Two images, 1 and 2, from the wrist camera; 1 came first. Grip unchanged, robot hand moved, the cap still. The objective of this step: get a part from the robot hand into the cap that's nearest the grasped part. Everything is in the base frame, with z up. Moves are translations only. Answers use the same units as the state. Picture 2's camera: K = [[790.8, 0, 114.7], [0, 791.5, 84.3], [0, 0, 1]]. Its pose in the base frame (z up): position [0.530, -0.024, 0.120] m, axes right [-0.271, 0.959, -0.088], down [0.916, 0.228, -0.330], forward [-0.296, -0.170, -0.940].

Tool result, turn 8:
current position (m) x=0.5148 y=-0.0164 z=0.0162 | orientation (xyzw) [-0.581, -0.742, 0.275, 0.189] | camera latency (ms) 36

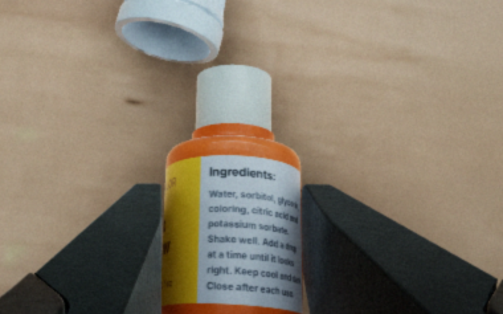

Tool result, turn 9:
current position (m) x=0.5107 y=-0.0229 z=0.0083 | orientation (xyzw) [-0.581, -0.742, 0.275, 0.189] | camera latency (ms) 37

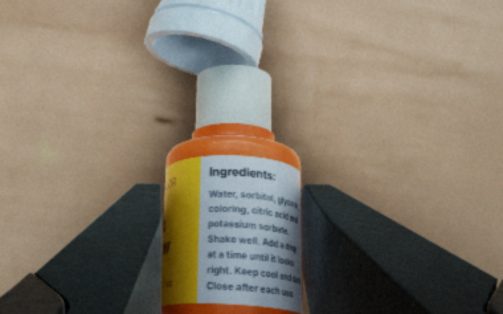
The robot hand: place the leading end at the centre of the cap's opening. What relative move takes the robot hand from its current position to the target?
x=-0.0017 y=-0.0055 z=0.0015
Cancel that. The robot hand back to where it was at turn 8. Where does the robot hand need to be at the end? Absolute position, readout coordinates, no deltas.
x=0.5148 y=-0.0164 z=0.0162
